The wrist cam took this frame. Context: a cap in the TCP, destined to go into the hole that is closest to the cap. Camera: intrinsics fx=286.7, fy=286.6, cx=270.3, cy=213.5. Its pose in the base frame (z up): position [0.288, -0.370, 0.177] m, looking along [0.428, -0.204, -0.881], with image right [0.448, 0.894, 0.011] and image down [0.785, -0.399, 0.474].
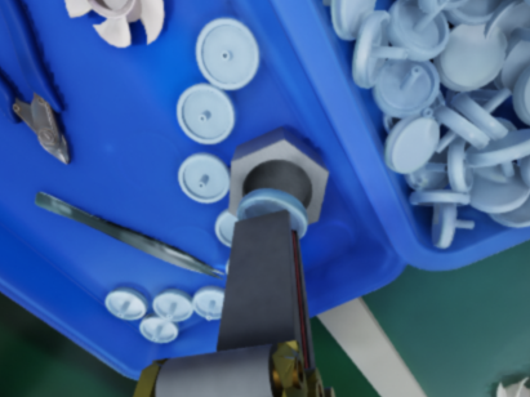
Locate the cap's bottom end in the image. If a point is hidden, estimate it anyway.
(273, 212)

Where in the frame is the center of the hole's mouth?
(277, 193)

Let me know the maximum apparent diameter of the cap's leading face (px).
67

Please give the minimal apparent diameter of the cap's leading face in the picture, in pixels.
43

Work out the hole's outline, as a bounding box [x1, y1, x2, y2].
[241, 159, 312, 223]

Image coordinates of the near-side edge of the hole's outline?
(275, 159)

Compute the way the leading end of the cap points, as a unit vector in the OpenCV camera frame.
[0.22, -0.74, 0.64]

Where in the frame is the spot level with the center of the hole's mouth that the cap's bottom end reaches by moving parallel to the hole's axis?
(272, 191)

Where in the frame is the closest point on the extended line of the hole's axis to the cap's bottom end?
(278, 215)

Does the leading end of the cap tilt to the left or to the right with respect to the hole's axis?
right

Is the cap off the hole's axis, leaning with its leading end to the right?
yes

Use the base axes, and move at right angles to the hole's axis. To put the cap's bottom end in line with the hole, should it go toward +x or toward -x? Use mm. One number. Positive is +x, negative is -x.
2.1

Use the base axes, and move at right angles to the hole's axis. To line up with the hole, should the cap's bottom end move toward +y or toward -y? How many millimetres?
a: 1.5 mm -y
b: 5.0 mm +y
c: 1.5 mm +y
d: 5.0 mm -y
c

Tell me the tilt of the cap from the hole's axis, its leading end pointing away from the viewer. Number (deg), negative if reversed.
-20.0

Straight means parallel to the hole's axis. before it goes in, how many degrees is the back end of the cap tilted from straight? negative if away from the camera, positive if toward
-20.0°

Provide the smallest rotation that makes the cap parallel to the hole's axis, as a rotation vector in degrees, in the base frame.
[-21, -12, 0]

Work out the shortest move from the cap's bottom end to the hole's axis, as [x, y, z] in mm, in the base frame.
[2.1, 1.5, 0.0]

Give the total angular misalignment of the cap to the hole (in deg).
24.6
